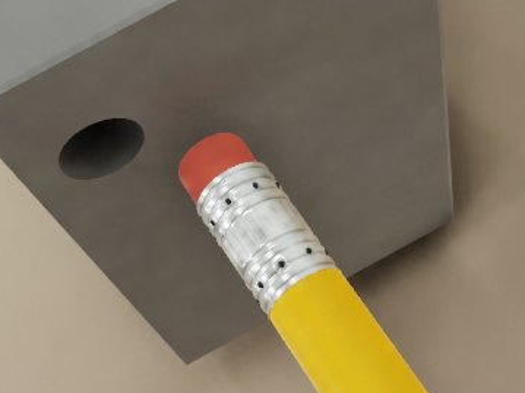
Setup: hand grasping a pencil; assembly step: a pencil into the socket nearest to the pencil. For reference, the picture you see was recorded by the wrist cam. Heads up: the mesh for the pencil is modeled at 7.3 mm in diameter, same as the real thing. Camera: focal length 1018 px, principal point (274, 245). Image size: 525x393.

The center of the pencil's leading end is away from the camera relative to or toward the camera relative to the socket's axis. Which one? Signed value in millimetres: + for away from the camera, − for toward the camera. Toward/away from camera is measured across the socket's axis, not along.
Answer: -0.7

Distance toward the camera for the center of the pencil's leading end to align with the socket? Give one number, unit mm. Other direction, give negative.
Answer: -0.7

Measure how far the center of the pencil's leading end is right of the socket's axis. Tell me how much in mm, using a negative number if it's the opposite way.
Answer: +8.3

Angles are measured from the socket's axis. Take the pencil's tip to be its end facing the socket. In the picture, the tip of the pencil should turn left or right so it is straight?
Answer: right
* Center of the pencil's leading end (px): (207, 155)
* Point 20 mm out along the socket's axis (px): (189, 325)
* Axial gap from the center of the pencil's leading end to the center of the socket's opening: 6.3 mm
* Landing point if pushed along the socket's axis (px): (179, 105)
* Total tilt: 5 degrees
